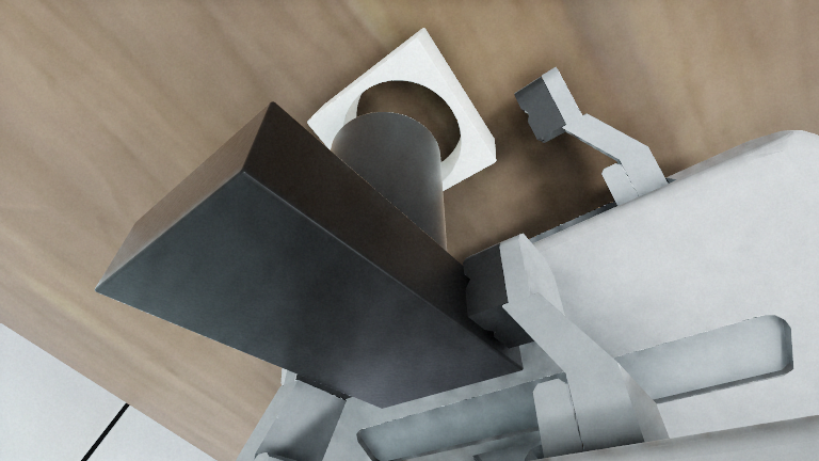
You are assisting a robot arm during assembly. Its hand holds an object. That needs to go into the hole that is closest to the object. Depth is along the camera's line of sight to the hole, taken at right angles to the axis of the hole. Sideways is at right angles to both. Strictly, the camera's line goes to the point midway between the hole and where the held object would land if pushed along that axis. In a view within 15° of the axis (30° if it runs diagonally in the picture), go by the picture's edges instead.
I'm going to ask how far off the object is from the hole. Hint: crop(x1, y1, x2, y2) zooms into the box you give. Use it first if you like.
crop(90, 0, 540, 450)
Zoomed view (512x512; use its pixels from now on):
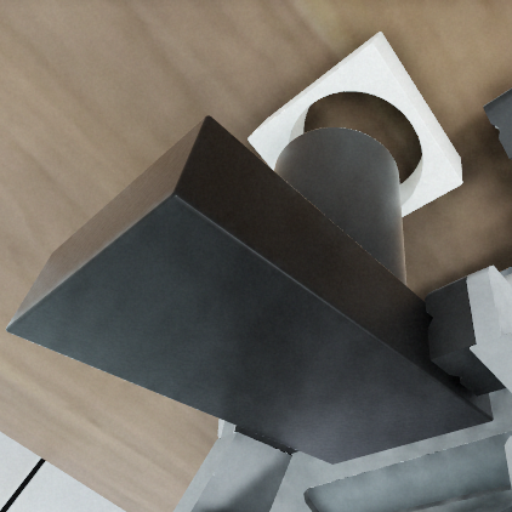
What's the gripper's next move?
Tilt the object's tail end 12° to the left and 10° toward the viewer, pivoting on its leading end. Move the object 2.4 mm to the right and 3.6 mm toward the viewer. Then slide it straight in.
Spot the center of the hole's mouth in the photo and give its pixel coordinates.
(354, 161)
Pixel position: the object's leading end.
(337, 180)
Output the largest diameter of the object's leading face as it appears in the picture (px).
125 px
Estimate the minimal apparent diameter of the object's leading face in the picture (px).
99 px
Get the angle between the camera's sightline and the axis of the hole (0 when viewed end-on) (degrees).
24°
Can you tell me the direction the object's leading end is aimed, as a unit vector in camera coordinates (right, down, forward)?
[0.01, -0.75, 0.66]
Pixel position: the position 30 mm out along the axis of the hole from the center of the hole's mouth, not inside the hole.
(335, 207)
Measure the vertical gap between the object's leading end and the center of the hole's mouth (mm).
9.3 mm
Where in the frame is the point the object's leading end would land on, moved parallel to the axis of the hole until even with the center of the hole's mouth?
(342, 168)
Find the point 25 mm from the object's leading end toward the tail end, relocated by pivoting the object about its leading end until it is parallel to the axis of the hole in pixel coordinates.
(317, 223)
